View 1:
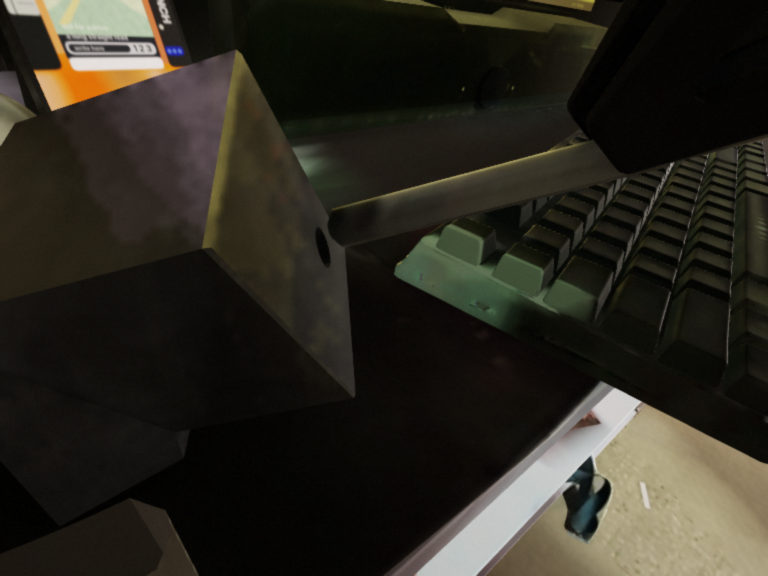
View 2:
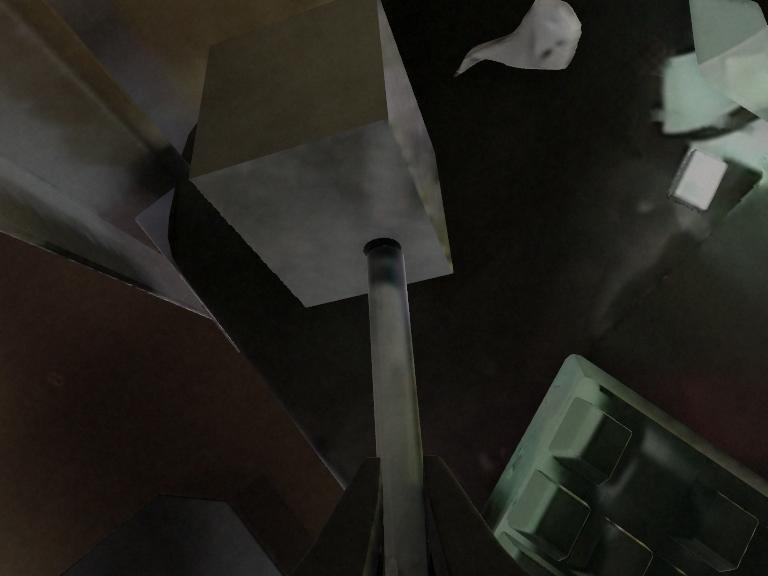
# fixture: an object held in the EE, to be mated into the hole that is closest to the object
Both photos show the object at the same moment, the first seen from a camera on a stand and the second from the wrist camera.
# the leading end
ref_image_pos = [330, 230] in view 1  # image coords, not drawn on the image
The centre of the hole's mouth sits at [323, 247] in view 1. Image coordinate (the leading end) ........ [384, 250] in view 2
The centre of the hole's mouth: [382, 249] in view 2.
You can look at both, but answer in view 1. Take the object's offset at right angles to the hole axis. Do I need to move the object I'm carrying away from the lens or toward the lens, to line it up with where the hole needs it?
I need to move it away from the lens.
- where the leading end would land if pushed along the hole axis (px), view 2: [383, 240]
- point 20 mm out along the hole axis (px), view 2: [387, 317]
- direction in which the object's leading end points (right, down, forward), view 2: [-0.06, -0.84, 0.54]
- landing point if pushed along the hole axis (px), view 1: [317, 233]
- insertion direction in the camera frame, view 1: [-0.96, 0.22, 0.14]
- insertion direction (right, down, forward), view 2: [-0.06, -0.84, 0.54]
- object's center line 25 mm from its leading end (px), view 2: [391, 340]
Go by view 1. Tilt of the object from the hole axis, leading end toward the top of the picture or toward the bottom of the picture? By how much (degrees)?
0 deg
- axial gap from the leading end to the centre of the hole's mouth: 3 mm
